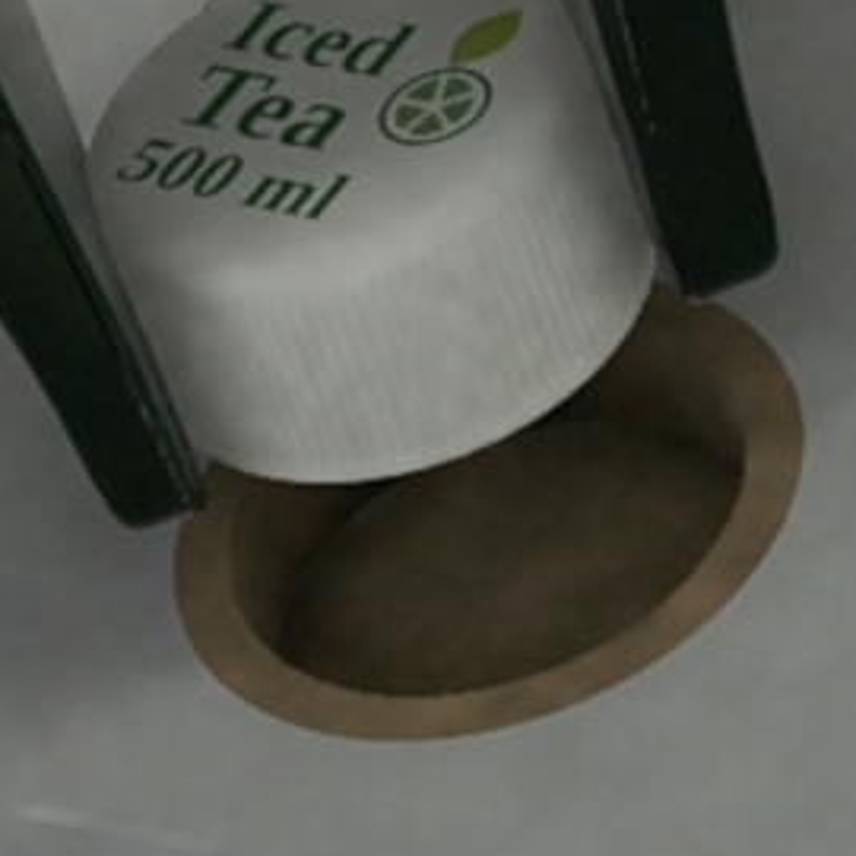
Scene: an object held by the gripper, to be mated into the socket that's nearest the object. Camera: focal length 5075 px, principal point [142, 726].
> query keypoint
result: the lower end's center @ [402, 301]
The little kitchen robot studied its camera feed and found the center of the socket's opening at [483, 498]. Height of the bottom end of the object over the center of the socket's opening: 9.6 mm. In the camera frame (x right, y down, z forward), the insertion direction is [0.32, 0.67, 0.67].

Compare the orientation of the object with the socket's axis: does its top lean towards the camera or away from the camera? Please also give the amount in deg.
Away, 1°
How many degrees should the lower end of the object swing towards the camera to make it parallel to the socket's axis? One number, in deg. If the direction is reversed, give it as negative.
-1
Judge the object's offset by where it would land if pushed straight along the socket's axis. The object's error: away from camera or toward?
Away from the camera.
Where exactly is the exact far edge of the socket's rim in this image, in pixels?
[420, 339]
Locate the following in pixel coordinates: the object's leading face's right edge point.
[647, 204]
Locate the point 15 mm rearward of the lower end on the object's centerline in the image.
[327, 104]
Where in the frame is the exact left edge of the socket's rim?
[233, 598]
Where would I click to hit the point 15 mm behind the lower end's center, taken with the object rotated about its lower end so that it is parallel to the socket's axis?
[325, 108]
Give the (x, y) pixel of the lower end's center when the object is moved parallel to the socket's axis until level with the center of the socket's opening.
[449, 417]
